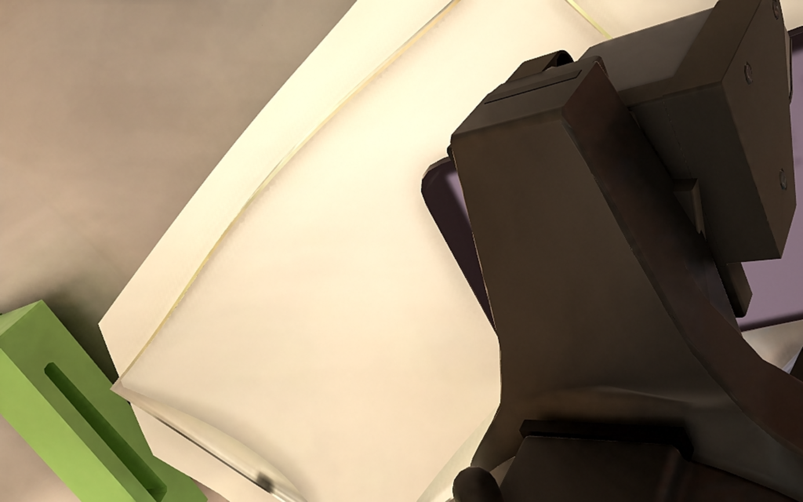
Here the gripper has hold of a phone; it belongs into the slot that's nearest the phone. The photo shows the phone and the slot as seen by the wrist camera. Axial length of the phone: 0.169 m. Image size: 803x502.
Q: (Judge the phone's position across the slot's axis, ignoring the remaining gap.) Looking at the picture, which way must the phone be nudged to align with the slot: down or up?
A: Down
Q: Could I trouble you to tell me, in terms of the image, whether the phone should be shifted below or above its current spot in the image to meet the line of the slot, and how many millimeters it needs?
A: Below, 22.7 mm
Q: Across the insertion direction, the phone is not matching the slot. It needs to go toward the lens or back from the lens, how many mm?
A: Toward the lens, 1.2 mm.
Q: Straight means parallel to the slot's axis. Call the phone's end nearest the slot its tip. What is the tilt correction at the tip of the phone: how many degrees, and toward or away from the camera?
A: 3° away from the camera
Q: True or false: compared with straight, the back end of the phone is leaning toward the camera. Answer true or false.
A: false
